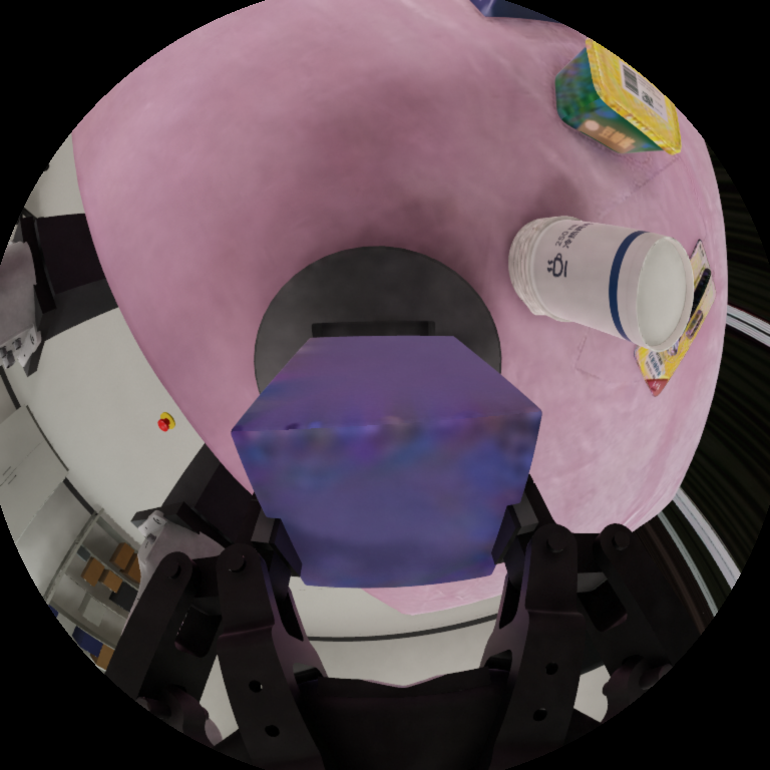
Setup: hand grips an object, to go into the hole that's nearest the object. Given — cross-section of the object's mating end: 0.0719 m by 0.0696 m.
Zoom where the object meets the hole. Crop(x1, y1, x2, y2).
crop(220, 160, 650, 590)
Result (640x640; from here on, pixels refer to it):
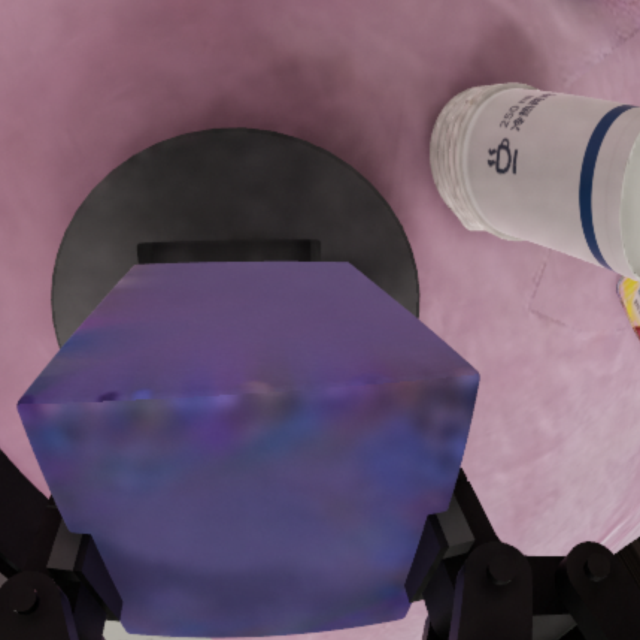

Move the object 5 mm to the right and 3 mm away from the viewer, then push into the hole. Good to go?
No. That move goes the wrong way. Tilt the object's back end 5 degrees away from the viewer, pivoting on its leading end. Move the object 5 mm to the left and 3 mm away from the viewer. Then guide it straight in.

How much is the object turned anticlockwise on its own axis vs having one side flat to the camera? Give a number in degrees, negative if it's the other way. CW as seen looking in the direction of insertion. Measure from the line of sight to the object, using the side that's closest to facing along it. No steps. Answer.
-1
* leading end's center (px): (247, 368)
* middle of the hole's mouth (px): (234, 330)
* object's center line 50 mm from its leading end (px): (250, 467)
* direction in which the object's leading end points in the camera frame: [-0.02, -0.37, 0.93]
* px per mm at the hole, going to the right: 2.5
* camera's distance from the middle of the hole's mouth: 16.8 cm
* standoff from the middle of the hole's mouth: 35 mm
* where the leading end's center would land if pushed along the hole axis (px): (246, 323)
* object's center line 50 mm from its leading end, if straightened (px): (249, 482)
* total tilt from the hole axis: 5 degrees
